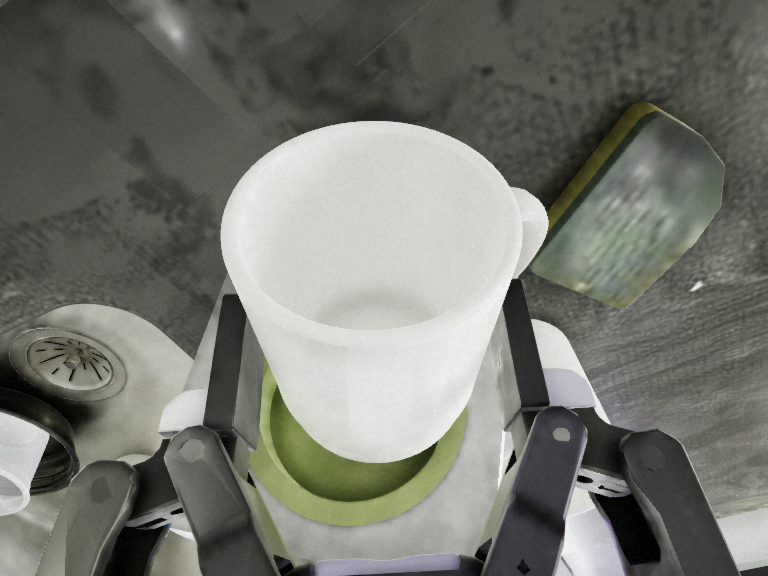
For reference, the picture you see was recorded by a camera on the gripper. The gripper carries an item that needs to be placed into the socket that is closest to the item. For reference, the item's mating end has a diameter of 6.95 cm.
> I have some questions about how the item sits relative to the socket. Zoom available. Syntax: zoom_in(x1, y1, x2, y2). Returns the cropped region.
zoom_in(170, 120, 610, 560)
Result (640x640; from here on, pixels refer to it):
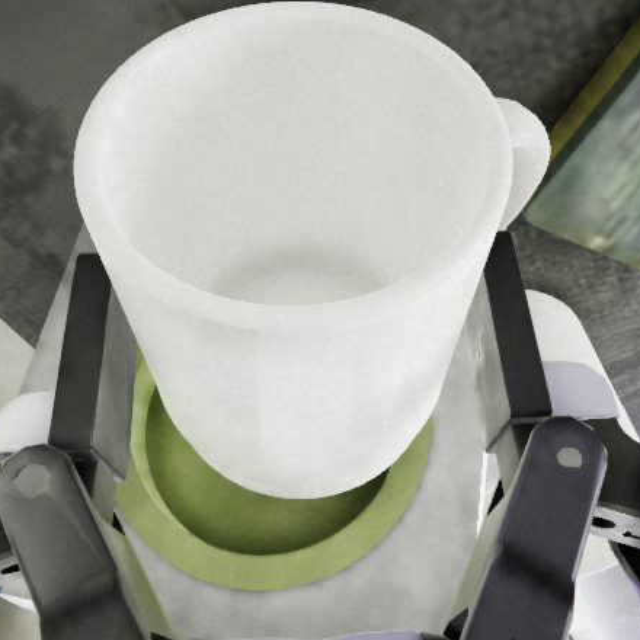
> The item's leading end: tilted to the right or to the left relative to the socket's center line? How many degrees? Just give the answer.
3° left
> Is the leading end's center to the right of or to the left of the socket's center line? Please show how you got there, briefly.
Leading end at (301, 369), socket at (265, 406)
Gap along the axis ≈ 5.3 mm
Pushed straight in, it lands at (301, 375)
Its miss has a component of 41.6 px to the right
Scale that way ≈ 3.83 px/mm
Offset = 41.6 / 3.83 = 10.9 mm
So: right
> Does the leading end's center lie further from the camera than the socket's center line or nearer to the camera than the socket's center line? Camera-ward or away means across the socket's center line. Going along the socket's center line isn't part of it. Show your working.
Leading end at (301, 369), socket at (265, 406)
Gap along the axis ≈ 5.3 mm
Pushed straight in, it lands at (301, 375)
Its miss has a component of 23.0 px further from the camera
Scale that way ≈ 3.75 px/mm
Offset = 23.0 / 3.75 = 6.1 mm
So: further
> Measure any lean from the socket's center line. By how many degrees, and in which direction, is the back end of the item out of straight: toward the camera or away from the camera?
8°, away from the camera
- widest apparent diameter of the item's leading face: 257 px
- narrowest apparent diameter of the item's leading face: 236 px
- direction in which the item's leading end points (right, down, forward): [0.00, 0.58, 0.82]
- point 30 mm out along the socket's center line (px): (255, 373)
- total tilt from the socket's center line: 9°
